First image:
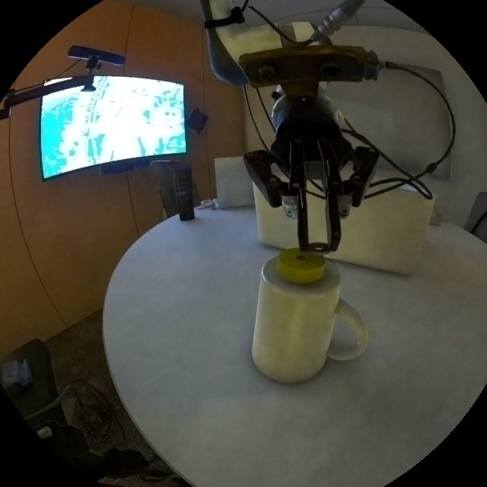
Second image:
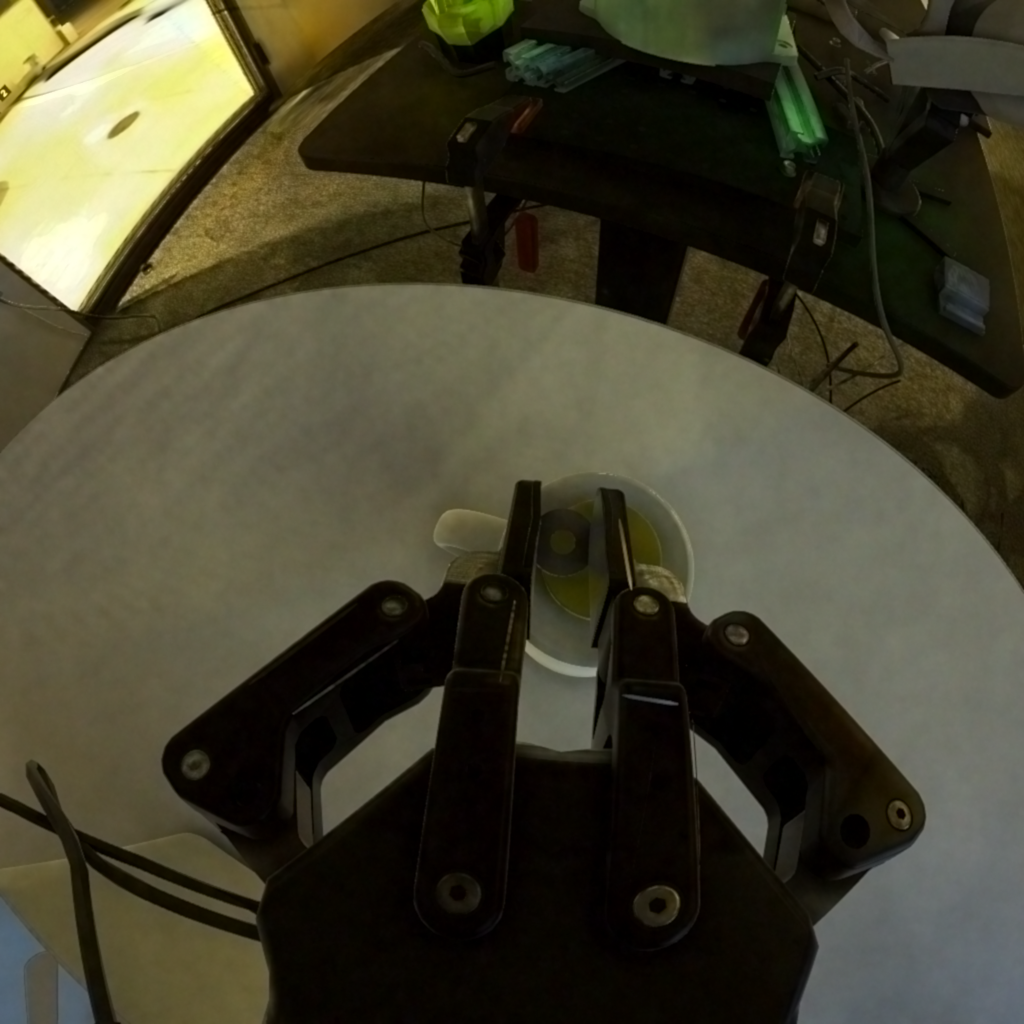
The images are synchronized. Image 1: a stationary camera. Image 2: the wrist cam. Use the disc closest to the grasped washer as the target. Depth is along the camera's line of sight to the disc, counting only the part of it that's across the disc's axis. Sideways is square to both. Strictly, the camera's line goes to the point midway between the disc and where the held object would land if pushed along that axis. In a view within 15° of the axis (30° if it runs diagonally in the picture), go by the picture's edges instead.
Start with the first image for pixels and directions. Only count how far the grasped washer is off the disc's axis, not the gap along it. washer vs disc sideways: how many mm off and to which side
12 mm, right

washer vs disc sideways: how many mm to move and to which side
12 mm, left

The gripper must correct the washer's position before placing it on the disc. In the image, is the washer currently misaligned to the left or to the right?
To the right

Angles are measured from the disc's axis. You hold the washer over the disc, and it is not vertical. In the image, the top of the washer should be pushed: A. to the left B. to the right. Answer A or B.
B

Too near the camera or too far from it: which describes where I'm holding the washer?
Too near the camera.

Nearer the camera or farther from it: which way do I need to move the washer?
Farther from it.
